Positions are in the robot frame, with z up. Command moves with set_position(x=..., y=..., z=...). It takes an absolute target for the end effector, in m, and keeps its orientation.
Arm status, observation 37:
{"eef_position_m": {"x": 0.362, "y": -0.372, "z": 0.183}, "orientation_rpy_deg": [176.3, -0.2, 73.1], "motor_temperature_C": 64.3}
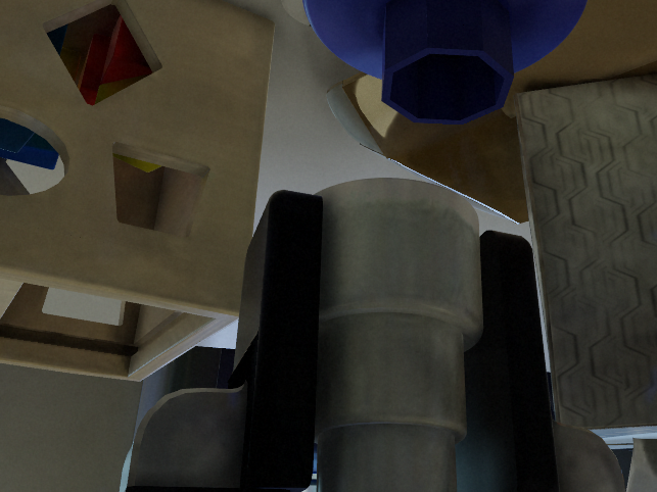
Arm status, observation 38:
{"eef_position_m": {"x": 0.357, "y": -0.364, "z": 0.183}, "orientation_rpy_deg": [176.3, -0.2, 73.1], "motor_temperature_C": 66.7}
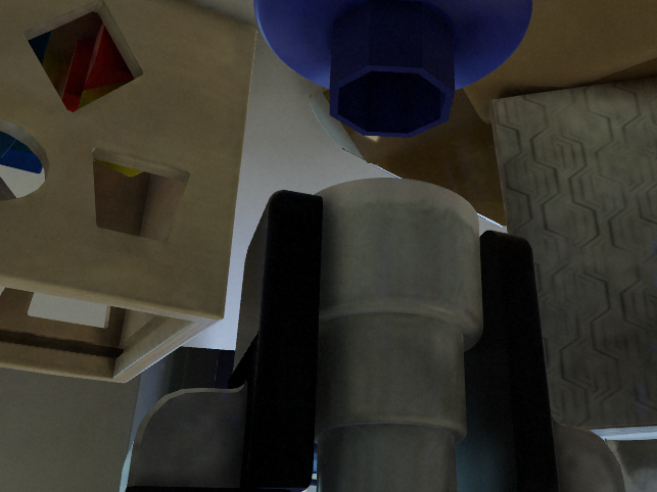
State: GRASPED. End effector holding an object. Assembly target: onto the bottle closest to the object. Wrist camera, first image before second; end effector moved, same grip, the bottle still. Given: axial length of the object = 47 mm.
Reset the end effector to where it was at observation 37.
set_position(x=0.362, y=-0.372, z=0.183)
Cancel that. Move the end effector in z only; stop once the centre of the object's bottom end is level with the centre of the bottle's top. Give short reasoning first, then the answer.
Now at {"x": 0.357, "y": -0.364, "z": 0.183}
Move by {"x": 0.000, "y": 0.000, "z": -0.025}
x: 0.357 + 0.000 = 0.357
y: -0.364 + 0.000 = -0.364
z: 0.183 - 0.025 = 0.158
Final answer: set_position(x=0.357, y=-0.364, z=0.158)
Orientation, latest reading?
[176.3, -0.2, 73.1]
